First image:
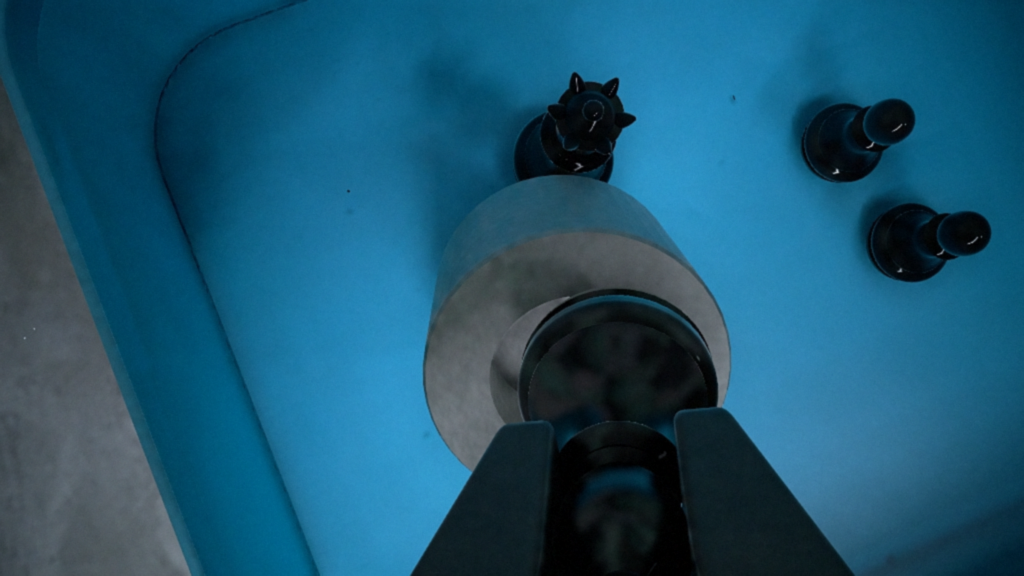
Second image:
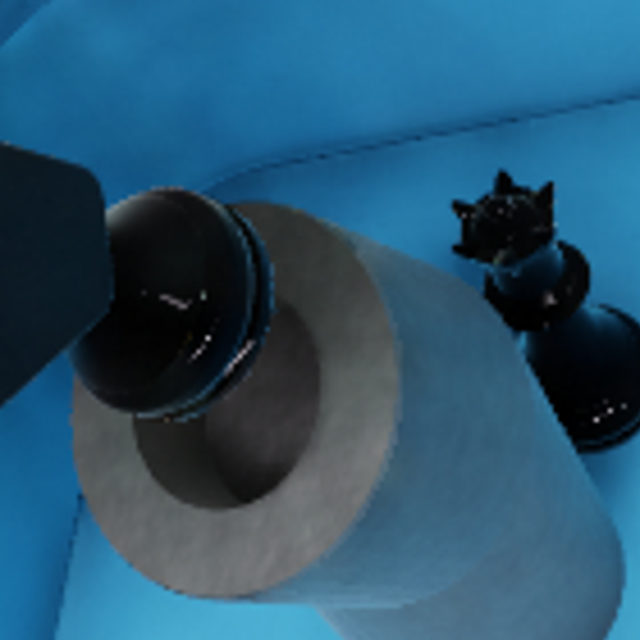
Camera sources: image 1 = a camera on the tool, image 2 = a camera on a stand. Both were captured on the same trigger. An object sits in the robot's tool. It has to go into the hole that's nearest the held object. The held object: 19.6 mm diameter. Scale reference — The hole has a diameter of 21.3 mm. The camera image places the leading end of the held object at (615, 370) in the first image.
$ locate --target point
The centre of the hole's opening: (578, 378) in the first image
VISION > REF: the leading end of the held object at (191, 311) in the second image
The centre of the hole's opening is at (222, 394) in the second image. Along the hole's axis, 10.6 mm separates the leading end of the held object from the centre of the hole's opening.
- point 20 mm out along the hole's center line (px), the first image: (601, 474)
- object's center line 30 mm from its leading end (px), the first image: (622, 563)
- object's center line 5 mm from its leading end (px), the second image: (150, 299)
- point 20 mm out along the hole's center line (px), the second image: (81, 361)
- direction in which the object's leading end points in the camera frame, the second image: [0.65, 0.25, 0.72]
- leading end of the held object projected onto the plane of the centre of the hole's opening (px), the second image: (260, 332)
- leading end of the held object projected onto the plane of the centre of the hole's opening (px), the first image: (601, 329)

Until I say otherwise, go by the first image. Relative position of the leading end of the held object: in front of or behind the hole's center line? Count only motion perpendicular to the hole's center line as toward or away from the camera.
in front

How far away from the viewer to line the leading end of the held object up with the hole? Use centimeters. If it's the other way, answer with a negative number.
+0.54

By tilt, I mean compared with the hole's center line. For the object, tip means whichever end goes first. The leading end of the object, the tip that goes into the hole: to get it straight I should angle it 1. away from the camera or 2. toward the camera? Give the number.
2

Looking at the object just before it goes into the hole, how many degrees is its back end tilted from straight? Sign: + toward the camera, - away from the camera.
+3°

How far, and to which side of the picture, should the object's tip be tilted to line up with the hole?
7° to the left

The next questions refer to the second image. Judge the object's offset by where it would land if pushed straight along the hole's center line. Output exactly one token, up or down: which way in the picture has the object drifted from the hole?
up

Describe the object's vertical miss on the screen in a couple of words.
Too far up
